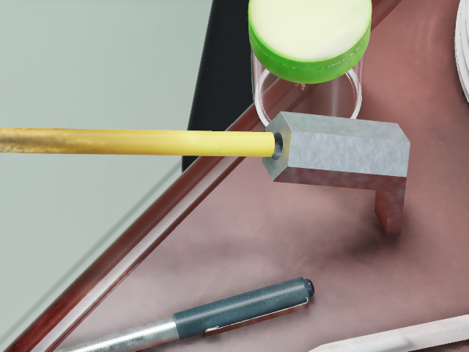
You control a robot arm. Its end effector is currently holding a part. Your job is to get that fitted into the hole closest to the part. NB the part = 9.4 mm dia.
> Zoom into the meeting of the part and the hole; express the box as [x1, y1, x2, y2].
[190, 80, 320, 210]
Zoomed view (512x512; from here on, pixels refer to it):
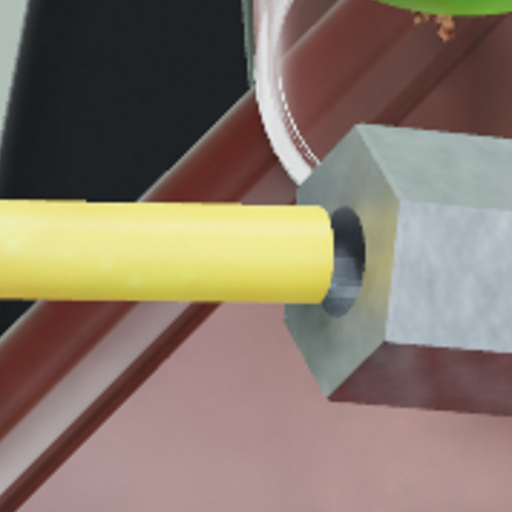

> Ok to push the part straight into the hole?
Not yet. Swing the part's back end 4 deg toward the top of the picture and 6 deg to the near side, pivoting on its leading end. Then push it straight in.

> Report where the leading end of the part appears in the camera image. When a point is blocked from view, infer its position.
(317, 254)

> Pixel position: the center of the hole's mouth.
(340, 262)

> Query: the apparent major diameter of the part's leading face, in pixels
97 px

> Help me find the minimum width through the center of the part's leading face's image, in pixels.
32 px

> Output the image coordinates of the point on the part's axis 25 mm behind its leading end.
(73, 250)

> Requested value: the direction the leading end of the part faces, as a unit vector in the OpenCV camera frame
[0.95, 0.01, 0.31]

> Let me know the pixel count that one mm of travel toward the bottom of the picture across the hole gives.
10.3

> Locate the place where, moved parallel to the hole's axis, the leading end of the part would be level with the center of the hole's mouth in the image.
(341, 257)
